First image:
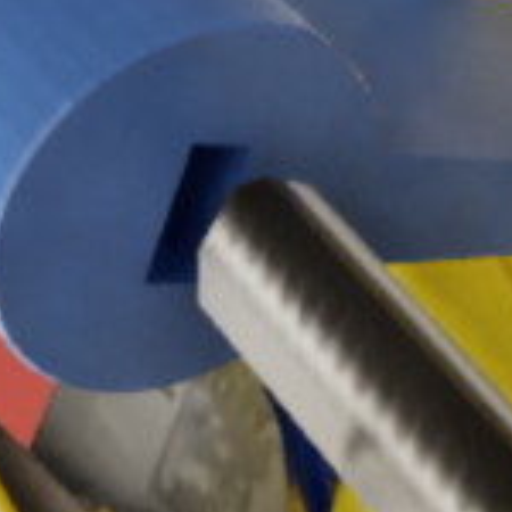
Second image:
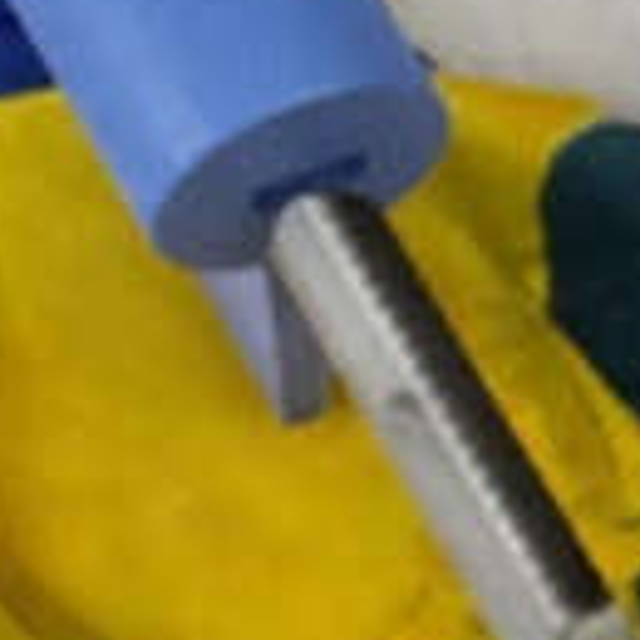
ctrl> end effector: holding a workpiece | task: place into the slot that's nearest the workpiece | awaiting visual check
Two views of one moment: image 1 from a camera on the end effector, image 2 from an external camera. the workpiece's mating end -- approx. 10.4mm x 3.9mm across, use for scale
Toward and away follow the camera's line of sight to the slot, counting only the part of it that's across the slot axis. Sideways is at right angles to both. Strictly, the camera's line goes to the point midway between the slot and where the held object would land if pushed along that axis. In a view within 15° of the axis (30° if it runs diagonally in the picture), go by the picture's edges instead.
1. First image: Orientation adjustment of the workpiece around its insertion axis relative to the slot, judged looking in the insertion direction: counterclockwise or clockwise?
counterclockwise

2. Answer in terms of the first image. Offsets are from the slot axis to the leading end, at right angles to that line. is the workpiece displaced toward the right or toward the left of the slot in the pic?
toward the right

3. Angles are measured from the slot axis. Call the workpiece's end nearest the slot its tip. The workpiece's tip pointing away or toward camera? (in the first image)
away

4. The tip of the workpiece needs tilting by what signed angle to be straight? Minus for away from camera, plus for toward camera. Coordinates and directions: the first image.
+2°

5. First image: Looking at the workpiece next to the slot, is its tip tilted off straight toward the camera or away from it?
Its tip is tilted off away from the camera.

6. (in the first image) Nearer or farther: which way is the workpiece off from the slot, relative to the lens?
Farther

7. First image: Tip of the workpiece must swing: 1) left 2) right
1
